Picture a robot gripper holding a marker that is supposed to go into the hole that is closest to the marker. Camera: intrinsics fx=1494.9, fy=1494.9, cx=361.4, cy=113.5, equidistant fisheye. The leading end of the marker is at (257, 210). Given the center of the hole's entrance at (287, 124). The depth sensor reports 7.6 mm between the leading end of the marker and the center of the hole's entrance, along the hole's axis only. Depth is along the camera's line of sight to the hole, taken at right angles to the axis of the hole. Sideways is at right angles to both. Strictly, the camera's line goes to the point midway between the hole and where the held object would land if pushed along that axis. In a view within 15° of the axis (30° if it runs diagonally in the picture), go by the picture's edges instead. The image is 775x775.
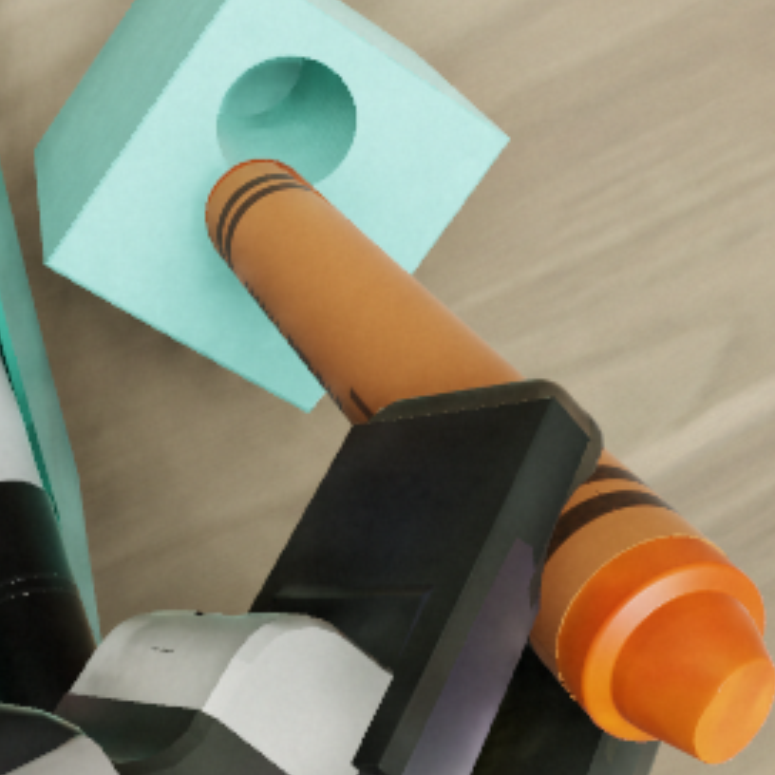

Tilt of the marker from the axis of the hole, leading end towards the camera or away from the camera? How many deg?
0°

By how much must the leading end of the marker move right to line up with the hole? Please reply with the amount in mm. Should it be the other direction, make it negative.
9

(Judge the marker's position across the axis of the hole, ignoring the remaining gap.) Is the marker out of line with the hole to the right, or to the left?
left

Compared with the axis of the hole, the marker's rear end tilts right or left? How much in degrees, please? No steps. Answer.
6° right

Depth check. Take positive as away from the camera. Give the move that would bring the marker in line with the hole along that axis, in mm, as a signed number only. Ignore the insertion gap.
-6

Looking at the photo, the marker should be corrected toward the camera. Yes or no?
Yes

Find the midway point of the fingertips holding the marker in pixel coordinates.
(538, 476)

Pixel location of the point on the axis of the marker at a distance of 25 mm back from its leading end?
(313, 271)

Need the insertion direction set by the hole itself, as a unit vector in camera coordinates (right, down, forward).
[-0.23, -0.28, 0.93]

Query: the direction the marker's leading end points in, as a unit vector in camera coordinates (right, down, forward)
[-0.32, -0.22, 0.92]

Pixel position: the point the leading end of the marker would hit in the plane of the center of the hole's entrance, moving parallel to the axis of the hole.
(247, 191)

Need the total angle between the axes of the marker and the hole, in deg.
6
